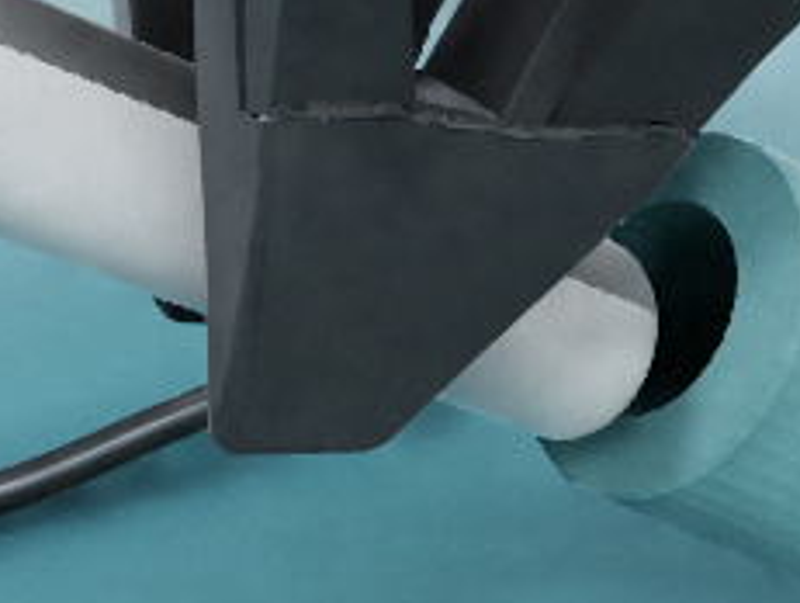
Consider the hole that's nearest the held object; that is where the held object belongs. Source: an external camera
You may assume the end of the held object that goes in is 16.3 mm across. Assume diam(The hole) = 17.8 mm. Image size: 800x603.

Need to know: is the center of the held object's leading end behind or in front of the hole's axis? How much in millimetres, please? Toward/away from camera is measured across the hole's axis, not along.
0.6 mm behind
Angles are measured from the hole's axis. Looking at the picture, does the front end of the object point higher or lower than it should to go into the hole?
higher
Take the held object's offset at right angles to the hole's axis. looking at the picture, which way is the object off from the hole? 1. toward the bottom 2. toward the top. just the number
1
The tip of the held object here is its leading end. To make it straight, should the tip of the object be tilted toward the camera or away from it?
The tip should be tilted 6° toward the camera.
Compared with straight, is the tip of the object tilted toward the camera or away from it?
The tip is tilted 6° away from the camera.
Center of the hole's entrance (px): (646, 305)
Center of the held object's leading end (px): (586, 342)
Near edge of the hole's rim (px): (724, 337)
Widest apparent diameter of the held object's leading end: 205 px
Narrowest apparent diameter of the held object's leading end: 147 px
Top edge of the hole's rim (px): (693, 200)
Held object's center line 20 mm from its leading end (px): (371, 257)
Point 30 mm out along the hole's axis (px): (307, 153)
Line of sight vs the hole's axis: 54 degrees
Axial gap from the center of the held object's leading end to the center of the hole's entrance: 2.9 mm
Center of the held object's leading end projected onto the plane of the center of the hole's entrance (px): (618, 356)
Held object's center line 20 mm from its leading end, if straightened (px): (362, 244)
